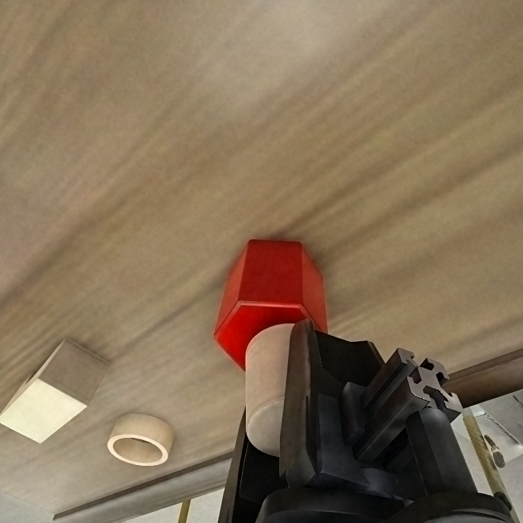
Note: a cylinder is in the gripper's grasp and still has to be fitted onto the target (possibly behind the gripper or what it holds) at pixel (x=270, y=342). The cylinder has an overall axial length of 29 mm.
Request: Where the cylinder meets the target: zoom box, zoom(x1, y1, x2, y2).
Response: zoom(150, 180, 440, 470)
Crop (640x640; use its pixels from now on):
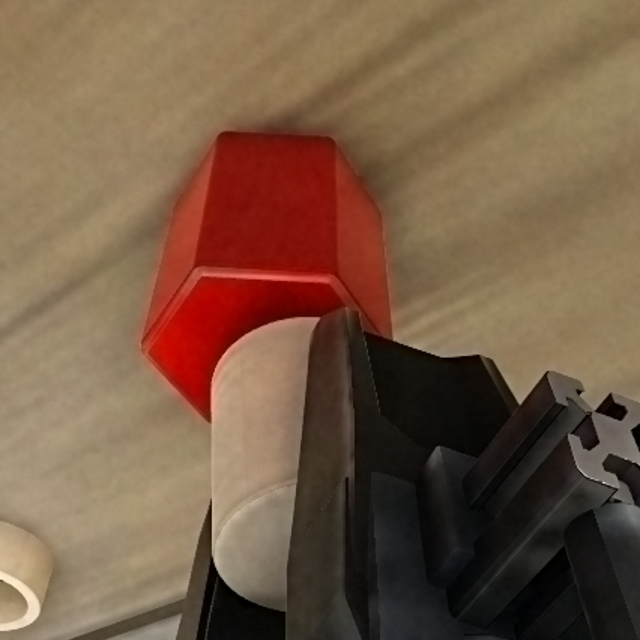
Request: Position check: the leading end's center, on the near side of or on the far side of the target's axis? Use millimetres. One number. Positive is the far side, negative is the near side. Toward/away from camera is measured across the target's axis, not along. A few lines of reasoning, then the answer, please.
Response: Leading end at [302, 383], target at [265, 358]
Gap along the axis ≈ 5.4 mm
Pushed straight on, it lands at [302, 357]
Its miss has a component of 4.5 px to the near side
Scale that way ≈ 4.17 px/mm
Offset = 4.5 / 4.17 = 1.1 mm
=> -1.1
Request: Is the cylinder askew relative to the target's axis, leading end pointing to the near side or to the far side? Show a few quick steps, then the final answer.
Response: If it were straight, the cylinder would be seen about 50° from end-on
It's seen about 46° from end-on
Its rear end leans 50 - 46 = 4° to the near side, so its leading end points to the far side
=> Far side
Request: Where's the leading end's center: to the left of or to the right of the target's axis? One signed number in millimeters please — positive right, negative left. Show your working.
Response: Leading end at [302, 383], target at [265, 358]
Gap along the axis ≈ 5.4 mm
Pushed straight on, it lands at [302, 357]
Its miss has a component of 36.8 px right
Scale that way ≈ 6.09 px/mm
Offset = 36.8 / 6.09 = 6.0 mm
=> 6.0
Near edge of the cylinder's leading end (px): [306, 314]
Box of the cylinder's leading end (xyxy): [211, 314, 392, 444]
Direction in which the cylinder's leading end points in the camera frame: [-0.04, -0.53, 0.85]
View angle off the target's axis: 48 degrees
